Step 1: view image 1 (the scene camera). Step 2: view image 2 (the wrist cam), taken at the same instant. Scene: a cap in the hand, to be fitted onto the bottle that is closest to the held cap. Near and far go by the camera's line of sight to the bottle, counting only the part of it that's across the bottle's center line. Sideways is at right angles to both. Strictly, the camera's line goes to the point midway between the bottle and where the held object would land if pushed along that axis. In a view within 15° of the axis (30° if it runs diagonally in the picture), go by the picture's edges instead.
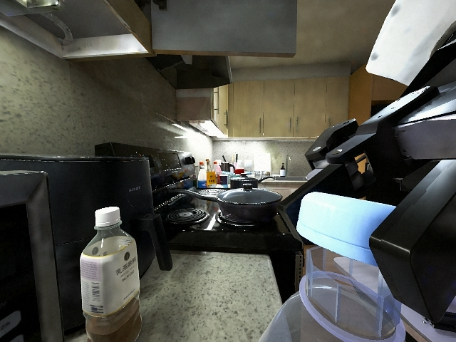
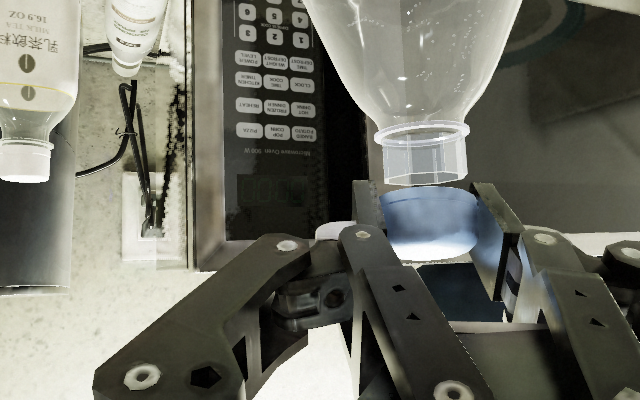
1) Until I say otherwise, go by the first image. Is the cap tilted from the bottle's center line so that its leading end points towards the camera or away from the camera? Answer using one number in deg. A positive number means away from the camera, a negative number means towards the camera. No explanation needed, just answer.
-12

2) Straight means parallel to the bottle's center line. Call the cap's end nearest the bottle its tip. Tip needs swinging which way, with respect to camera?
Away from the camera.

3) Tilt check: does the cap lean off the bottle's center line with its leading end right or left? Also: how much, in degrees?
5° left

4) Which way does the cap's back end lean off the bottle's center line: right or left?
right
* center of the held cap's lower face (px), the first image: x=344, y=243
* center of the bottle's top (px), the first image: x=346, y=264
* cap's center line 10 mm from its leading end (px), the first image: x=349, y=216
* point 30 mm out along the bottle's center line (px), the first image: x=351, y=181
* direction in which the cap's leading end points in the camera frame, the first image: [-0.18, 0.98, -0.03]
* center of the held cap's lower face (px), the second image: x=423, y=202
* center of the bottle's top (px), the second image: x=424, y=179
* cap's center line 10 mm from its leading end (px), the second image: x=424, y=232
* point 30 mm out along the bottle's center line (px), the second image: x=430, y=273
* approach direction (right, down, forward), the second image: [-0.04, -0.99, 0.12]
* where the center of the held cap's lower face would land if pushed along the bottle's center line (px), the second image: x=421, y=179
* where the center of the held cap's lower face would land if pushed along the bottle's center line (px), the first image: x=343, y=263

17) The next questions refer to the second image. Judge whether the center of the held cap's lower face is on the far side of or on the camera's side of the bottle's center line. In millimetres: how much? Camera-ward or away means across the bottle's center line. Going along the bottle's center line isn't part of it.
0.2 mm to the far side
